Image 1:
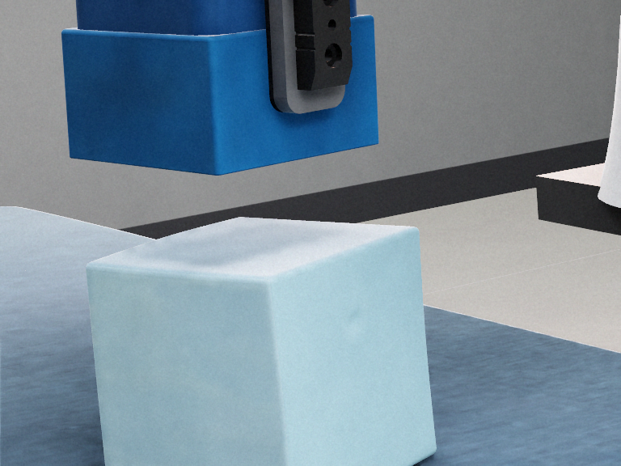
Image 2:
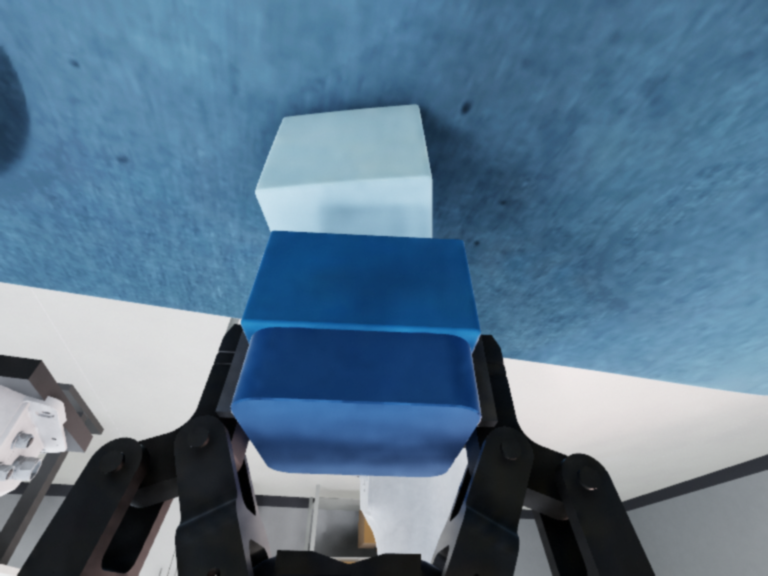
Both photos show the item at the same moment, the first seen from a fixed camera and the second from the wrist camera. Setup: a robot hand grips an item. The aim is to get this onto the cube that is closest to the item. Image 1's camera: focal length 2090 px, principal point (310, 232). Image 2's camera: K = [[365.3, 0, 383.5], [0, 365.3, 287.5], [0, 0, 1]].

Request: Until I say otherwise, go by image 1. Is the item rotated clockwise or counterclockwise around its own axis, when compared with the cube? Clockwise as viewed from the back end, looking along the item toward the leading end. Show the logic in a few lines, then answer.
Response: Across its leading end, its midline runs from (139, 166) to (302, 136)
Matched to the cube, that would run from (150, 167) to (292, 135)
So it's rolled about 8° clockwise
Answer: Clockwise

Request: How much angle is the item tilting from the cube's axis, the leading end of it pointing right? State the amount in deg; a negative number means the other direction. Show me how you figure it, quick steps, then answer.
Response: Leading end at (224, 150)
30 mm back along its center line: (218, 43)
If it were straight, that would be at (214, 44)
The difference has a component of 4.1 px right
At about 3.61 px/mm, that's 4.1 / 3.61 = 1.1 mm
Its back end leans asin(1.1 / 30) = 2° that way, so its leading end points left
Answer: -2

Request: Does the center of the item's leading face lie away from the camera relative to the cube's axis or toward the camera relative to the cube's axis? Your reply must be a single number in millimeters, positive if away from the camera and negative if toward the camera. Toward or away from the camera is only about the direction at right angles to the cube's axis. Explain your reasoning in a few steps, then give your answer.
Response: Image 1: leading end at (224, 150), cube at (251, 241)
Image 2: leading end at (366, 296), cube at (356, 255)
Let g be the gap along the axis, d the offset away from image 1's camera, and s the offset to the right in image 1
s ≈ -5.3 mm
In image 1 it looks 25.9 mm out along the axis: 0.98 g + 0.19 d = 25.9
In image 2 it looks 4.8 mm across the axis (right is positive): 0.77 d - 0.64 s = 4.8
Solving: g = 26.1 mm, d = 1.8 mm
Answer: 1.8
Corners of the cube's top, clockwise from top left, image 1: (82, 260), (237, 213), (416, 223), (268, 274)
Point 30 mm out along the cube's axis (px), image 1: (242, 136)
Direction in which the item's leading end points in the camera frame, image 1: [0.05, 0.98, 0.19]
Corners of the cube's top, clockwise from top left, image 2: (255, 194), (433, 179), (431, 301), (301, 309)
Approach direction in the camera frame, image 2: [-0.01, -0.74, 0.68]
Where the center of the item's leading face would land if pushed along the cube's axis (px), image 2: (367, 251)
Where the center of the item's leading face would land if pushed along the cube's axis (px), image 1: (232, 242)
